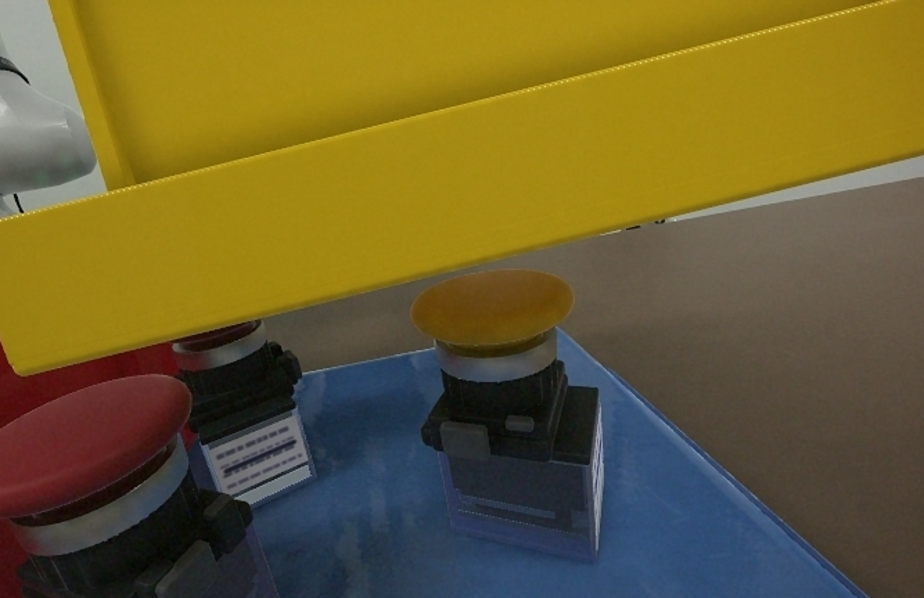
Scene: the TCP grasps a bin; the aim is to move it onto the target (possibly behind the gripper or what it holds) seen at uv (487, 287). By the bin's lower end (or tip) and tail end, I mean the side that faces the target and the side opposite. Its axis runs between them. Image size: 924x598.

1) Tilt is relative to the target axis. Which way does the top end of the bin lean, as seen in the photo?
Left
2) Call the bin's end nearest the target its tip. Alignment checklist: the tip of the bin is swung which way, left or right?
right
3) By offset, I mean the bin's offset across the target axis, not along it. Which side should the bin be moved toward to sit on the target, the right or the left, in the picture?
right
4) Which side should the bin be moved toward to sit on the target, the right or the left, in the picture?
right
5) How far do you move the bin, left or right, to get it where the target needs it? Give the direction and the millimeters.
2.5 mm right
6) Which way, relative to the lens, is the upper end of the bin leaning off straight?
Away from the lens
